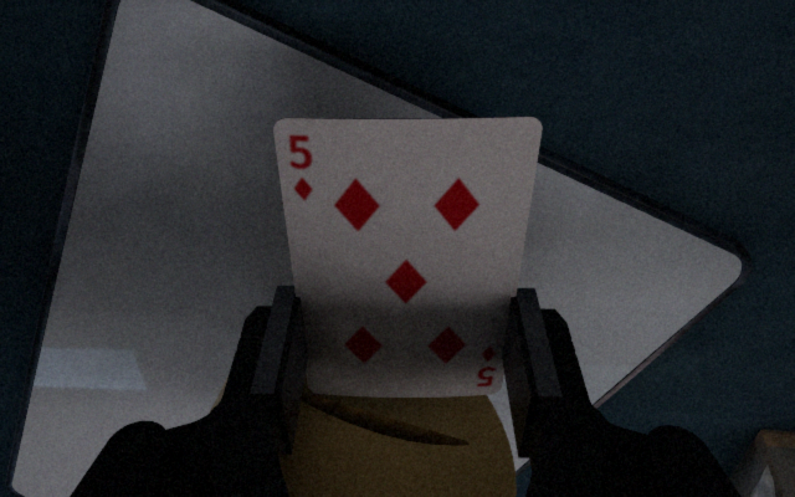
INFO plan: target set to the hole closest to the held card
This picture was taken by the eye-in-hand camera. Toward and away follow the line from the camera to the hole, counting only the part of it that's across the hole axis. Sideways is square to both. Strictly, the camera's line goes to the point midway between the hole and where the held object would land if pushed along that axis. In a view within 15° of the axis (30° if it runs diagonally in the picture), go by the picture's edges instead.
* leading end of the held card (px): (404,395)
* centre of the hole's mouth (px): (382,424)
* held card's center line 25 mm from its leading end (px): (405,332)
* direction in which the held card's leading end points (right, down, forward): [0.00, 0.79, 0.61]
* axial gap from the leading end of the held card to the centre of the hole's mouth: 13.5 mm
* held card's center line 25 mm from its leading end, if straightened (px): (447,341)
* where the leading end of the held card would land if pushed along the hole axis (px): (384,420)
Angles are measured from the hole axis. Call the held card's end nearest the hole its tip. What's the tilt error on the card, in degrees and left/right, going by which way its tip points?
23° right
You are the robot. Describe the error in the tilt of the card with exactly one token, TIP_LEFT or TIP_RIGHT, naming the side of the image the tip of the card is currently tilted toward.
TIP_RIGHT
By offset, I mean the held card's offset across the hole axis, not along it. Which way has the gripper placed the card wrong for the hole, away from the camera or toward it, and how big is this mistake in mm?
Away from the camera, 1.7 mm.
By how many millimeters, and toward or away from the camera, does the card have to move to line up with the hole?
1.7 mm toward the camera.
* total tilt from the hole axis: 26°
